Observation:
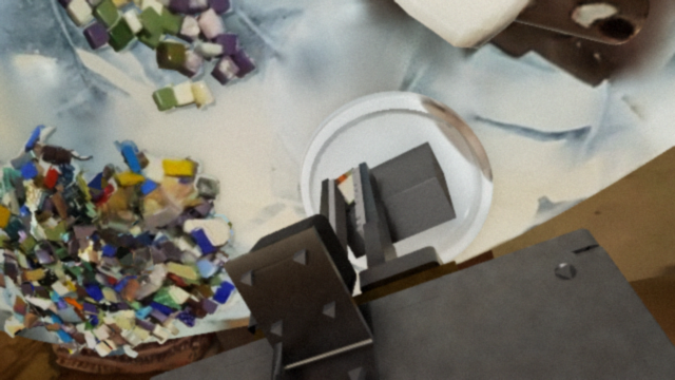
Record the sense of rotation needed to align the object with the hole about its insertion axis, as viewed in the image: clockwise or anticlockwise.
clockwise

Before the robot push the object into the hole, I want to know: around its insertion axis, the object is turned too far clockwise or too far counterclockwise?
Too far counterclockwise

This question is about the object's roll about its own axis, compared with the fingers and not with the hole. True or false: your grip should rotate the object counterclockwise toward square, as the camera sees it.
False

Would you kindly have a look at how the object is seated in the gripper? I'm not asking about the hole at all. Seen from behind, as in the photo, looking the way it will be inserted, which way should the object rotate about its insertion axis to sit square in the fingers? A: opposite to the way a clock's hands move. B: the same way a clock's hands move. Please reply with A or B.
B

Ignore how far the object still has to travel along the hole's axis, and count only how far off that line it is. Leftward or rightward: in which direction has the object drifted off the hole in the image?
Rightward

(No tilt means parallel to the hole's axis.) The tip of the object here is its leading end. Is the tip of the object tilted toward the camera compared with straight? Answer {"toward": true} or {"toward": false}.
{"toward": false}

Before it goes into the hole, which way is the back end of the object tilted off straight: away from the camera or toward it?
The back end is tilted 16.9° toward the camera.

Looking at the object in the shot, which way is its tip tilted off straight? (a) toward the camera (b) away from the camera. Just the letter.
b
